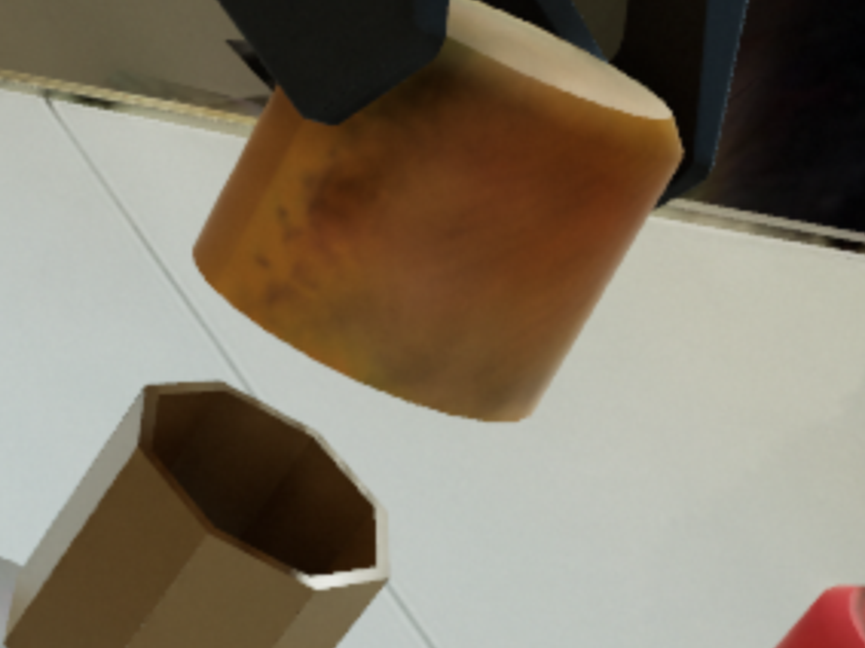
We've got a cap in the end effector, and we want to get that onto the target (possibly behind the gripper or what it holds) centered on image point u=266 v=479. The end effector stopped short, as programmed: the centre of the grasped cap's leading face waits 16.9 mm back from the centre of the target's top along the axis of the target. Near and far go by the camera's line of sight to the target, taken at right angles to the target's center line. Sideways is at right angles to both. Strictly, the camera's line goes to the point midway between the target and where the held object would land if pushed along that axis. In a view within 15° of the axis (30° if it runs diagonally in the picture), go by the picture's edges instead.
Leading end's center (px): [364, 324]
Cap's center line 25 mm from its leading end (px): [487, 75]
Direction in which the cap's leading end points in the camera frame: [-0.38, 0.86, 0.33]
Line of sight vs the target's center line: 62°
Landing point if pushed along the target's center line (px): [267, 458]
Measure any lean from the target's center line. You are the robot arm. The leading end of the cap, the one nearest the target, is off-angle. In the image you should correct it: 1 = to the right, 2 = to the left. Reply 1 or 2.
2
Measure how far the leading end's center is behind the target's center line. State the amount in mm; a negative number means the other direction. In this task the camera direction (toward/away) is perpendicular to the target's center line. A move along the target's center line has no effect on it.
+3.5
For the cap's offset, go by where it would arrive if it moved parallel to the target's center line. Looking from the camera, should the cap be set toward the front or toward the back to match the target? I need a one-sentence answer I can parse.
It should be set toward the front.
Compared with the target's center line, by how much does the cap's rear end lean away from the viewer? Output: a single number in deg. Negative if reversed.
+8
